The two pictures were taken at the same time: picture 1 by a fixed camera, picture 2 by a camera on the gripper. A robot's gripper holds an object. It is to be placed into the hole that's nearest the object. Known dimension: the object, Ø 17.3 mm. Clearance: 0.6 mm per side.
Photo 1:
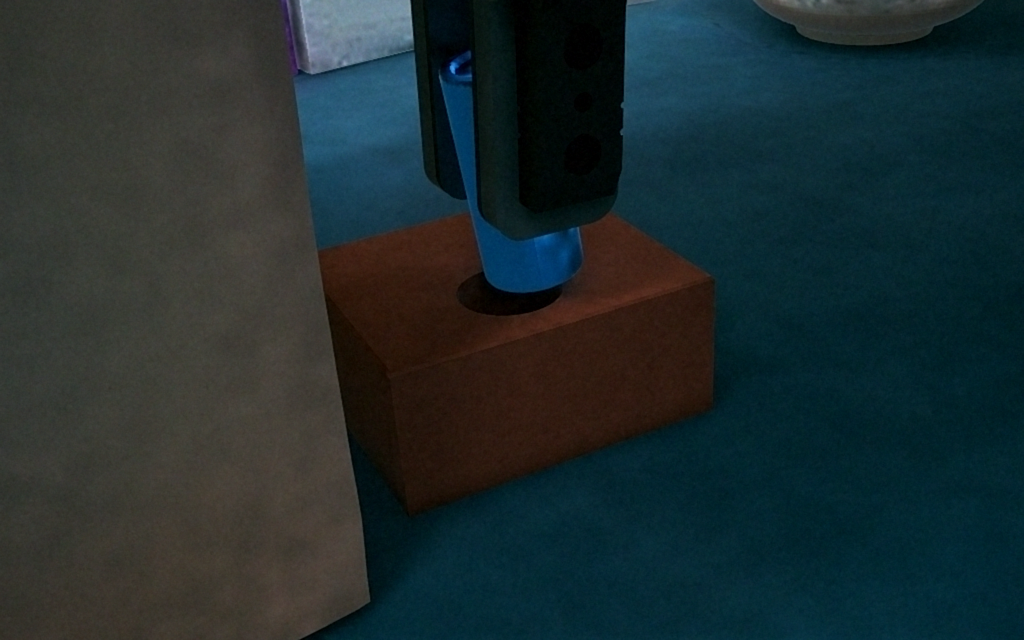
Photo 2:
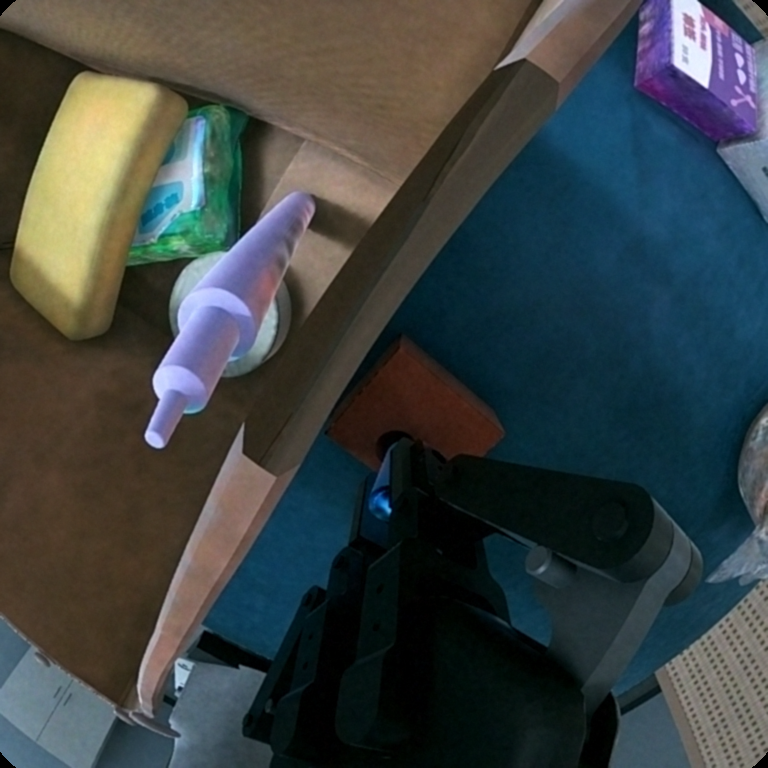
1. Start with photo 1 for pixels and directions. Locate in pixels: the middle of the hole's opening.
(509, 290)

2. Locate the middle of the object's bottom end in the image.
(534, 266)

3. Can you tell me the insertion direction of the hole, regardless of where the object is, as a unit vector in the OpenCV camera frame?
[0.07, 0.88, 0.48]

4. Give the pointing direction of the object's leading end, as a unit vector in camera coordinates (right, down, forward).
[0.18, 0.82, 0.54]

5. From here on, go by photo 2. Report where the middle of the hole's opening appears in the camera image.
(396, 449)

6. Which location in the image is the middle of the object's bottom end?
(406, 458)

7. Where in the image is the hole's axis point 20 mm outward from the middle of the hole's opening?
(394, 474)

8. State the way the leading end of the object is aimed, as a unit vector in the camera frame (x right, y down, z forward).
[0.18, -0.25, 0.95]

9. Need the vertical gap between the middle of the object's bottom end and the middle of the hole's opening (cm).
0.27 cm

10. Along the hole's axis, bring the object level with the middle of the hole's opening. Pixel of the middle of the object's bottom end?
(406, 455)

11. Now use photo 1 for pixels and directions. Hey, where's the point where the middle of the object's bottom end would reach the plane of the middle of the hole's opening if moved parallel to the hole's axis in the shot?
(535, 280)

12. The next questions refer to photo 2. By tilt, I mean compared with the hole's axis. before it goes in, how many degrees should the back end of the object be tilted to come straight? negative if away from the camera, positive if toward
-4°

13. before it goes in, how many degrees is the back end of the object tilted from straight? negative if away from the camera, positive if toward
+4°

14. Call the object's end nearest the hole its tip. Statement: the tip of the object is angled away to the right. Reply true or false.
true

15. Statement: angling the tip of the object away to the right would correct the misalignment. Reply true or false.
false

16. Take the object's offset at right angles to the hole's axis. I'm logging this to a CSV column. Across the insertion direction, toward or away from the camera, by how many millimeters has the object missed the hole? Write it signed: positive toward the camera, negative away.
-2.8

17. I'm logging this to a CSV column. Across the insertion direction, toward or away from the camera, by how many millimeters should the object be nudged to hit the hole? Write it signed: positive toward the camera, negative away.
2.8
